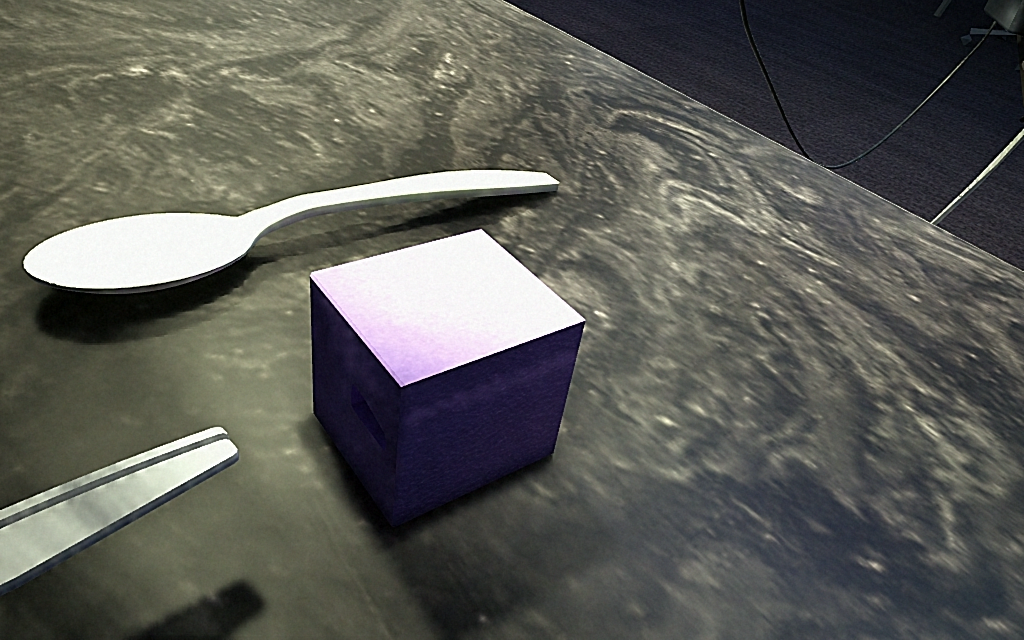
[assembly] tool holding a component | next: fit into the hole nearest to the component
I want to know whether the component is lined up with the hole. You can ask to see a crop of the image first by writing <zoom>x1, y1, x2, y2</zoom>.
<zoom>0, 30, 610, 640</zoom>
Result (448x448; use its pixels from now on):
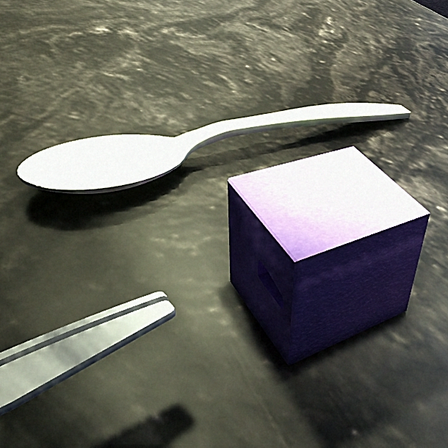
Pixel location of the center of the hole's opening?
(270, 284)
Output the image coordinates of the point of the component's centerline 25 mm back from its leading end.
(53, 357)
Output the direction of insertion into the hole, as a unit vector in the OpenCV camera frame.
[0.80, -0.27, 0.53]
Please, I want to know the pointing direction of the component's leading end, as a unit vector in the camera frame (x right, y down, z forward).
[0.71, -0.34, 0.62]
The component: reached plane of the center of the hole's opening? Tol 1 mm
No
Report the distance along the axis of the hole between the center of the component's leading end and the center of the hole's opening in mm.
23.6 mm
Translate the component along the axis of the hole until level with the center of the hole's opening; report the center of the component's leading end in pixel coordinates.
(262, 269)
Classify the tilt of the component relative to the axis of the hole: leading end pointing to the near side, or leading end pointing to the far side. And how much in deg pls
Far side, 5.9°
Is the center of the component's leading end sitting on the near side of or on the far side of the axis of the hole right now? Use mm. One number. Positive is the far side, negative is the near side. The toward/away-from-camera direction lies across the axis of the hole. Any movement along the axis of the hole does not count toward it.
1.6
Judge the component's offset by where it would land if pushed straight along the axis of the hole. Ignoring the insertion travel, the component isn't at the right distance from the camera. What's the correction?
Bring it closer to the camera.
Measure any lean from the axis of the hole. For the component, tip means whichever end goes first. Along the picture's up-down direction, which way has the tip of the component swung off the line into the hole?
Upward
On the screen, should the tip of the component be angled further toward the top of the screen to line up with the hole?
No
